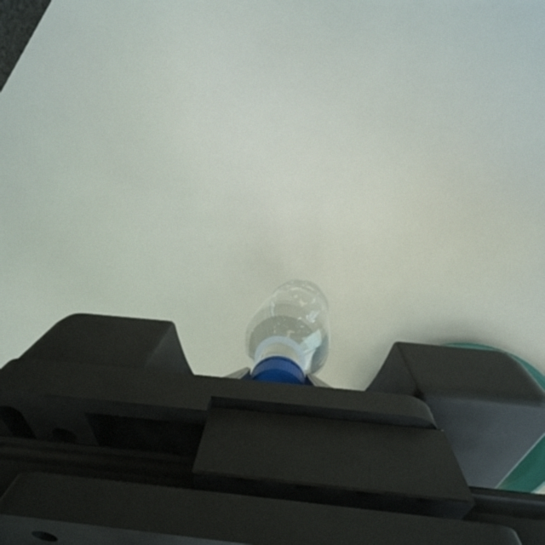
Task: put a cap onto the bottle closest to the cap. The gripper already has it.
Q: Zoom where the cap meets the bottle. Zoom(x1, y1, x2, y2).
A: zoom(220, 330, 320, 430)
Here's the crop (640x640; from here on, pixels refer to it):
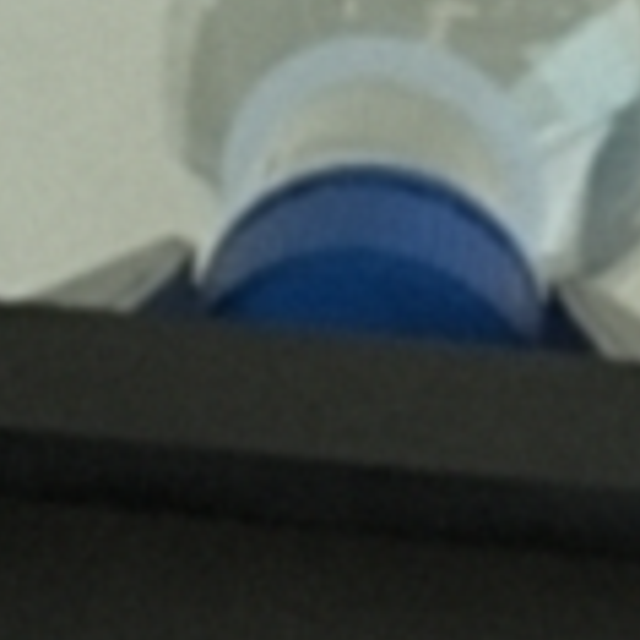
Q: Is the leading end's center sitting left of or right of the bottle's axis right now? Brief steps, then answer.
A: Leading end at (371, 330), bottle at (359, 259)
Gap along the axis ≈ 10.2 mm
Pushed straight on, it lands at (390, 269)
Its miss has a component of 32.7 px right
Scale that way ≈ 11.21 px/mm
Offset = 32.7 / 11.21 = 2.9 mm
Answer: right
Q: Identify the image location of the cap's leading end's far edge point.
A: (319, 483)
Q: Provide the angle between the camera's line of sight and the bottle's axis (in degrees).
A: 30°
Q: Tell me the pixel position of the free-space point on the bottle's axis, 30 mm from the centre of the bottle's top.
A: (287, 459)
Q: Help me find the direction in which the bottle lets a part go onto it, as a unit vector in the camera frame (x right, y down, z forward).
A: [0.19, -0.17, 0.97]
